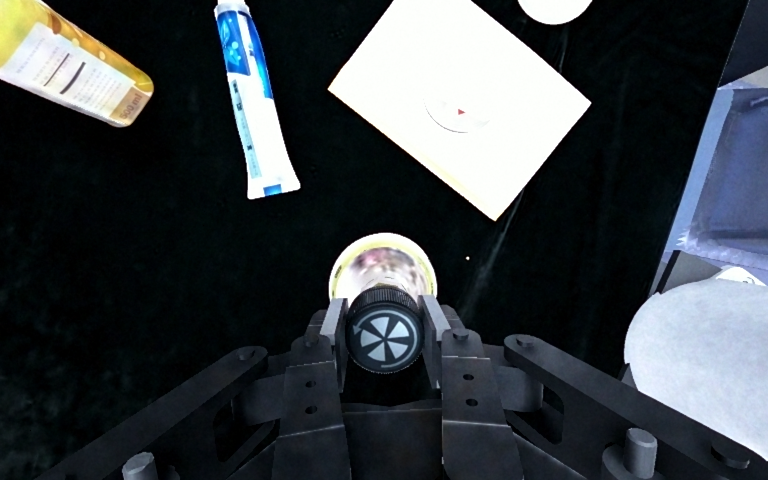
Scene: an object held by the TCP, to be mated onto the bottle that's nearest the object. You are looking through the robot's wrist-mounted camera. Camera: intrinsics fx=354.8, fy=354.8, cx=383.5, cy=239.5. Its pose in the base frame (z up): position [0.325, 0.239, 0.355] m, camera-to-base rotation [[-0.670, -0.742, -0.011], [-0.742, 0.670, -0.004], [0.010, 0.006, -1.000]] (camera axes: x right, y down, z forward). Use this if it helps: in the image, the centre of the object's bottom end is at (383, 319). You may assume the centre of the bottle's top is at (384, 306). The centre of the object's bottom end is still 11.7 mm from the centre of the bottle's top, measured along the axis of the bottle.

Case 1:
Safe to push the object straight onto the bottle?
Not yet. Tilt the object's tail end 14 deg up in the image, pivoting on its leading end. Move the object 0.33 cm up in the image. Then slide it straight on.
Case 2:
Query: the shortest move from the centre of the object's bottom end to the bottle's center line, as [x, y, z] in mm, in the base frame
[2.3, -2.4, 0.0]
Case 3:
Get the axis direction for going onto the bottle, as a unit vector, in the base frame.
[0.00, 0.00, -1.00]
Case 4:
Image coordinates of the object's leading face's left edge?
(346, 320)
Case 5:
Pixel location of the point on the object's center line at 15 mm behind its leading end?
(384, 337)
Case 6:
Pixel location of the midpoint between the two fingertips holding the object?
(383, 323)
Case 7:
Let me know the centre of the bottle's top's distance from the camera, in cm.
16.6 cm
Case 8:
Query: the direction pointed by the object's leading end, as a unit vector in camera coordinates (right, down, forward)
[-0.02, -0.25, 0.97]
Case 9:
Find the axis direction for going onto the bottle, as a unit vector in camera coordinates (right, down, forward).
[-0.01, -0.01, 1.00]
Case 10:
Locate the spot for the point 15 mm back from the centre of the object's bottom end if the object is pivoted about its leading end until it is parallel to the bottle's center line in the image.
(384, 328)
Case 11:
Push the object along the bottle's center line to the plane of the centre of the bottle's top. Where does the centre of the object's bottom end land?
(383, 313)
